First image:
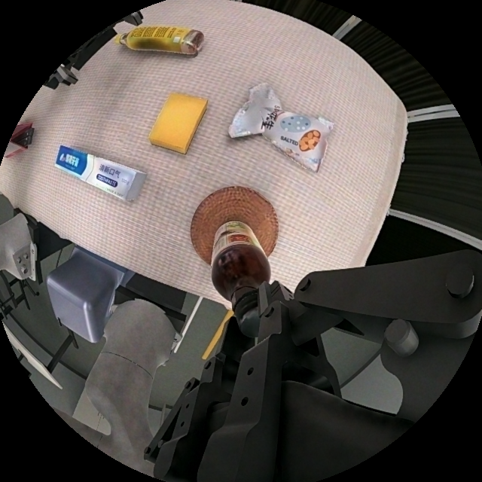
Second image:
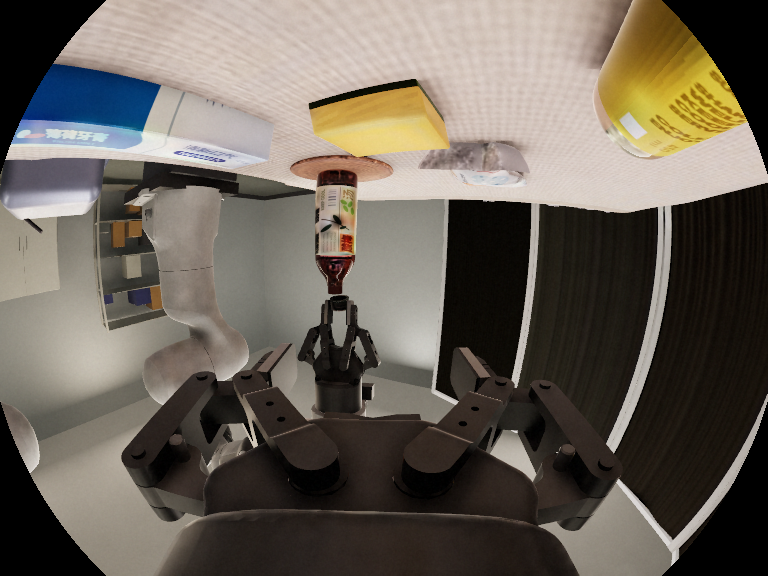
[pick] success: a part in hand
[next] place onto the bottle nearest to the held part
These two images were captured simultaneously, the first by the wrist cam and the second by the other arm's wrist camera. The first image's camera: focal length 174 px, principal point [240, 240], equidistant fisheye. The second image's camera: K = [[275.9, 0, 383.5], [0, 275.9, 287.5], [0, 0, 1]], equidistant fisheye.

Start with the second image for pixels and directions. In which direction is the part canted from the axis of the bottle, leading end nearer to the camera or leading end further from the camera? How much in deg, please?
Nearer, 6.6°
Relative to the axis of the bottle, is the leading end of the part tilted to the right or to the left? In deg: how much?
Left, 4.9°
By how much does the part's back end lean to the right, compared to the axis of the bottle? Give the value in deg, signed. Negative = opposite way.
4.9
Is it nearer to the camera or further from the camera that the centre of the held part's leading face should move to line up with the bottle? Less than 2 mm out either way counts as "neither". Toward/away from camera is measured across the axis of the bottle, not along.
Further
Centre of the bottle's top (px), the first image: [248, 308]
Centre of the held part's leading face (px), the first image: [254, 306]
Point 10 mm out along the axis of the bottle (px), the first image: [250, 317]
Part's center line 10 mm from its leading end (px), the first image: [258, 316]
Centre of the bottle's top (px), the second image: [335, 293]
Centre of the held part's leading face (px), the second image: [339, 297]
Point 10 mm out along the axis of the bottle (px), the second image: [335, 299]
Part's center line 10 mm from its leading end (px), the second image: [339, 303]
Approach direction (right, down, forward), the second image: [0.03, -0.98, -0.17]
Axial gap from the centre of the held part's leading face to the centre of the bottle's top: 7 mm
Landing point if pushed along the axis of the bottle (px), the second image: [339, 293]
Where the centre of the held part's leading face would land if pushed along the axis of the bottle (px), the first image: [252, 300]
